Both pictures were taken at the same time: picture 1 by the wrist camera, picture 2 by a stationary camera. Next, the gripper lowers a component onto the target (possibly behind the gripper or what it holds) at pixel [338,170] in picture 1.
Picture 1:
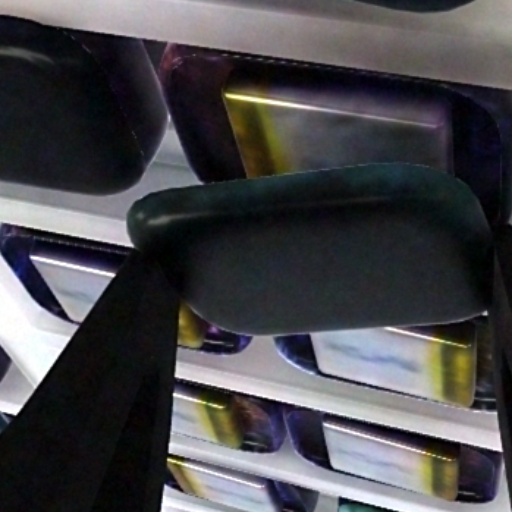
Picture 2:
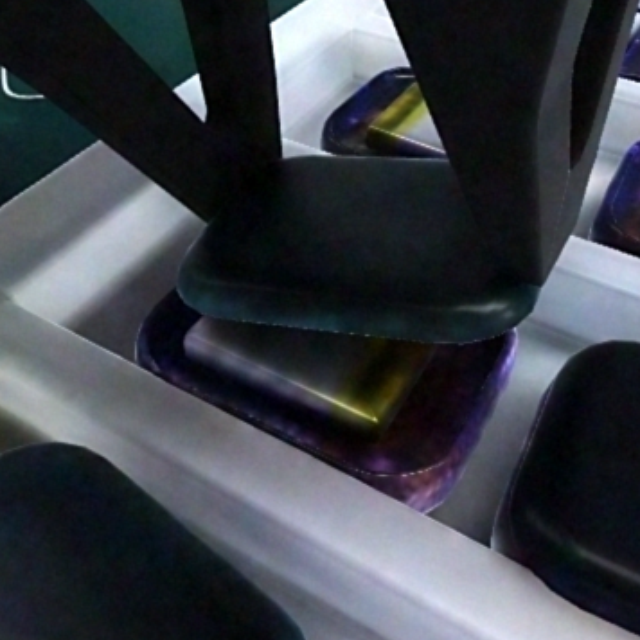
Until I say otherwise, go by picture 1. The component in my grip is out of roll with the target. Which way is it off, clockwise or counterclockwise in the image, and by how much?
Counterclockwise, by 11.6°.
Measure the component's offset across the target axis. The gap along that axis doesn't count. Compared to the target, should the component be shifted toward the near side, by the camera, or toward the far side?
Toward the near side, 8.5 mm.
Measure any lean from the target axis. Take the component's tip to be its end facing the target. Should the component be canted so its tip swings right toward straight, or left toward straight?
Right
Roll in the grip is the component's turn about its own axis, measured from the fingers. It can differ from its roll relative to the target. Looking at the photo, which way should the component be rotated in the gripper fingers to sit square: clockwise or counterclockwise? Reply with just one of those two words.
clockwise
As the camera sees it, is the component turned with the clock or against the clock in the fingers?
against
